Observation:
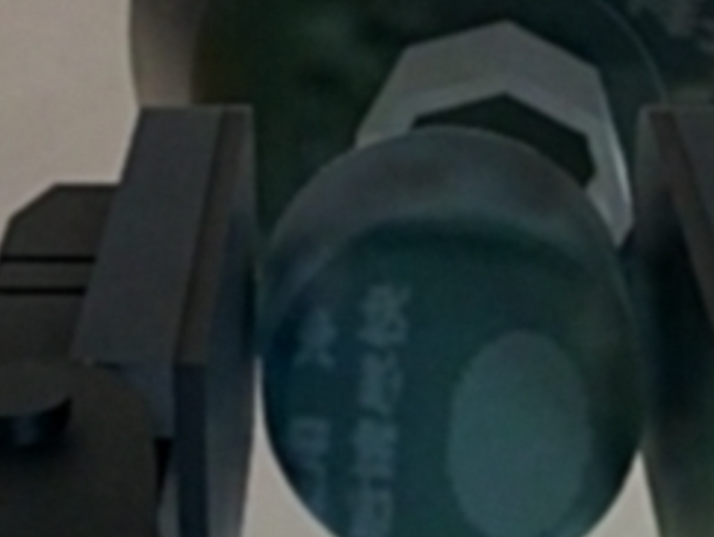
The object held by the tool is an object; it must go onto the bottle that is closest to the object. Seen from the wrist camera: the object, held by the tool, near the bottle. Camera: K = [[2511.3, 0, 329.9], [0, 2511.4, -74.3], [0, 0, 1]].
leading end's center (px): (443, 305)
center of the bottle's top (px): (491, 205)
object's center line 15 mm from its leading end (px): (453, 410)
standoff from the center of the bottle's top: 17.7 mm
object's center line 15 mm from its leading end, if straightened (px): (439, 409)
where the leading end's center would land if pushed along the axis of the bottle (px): (447, 204)
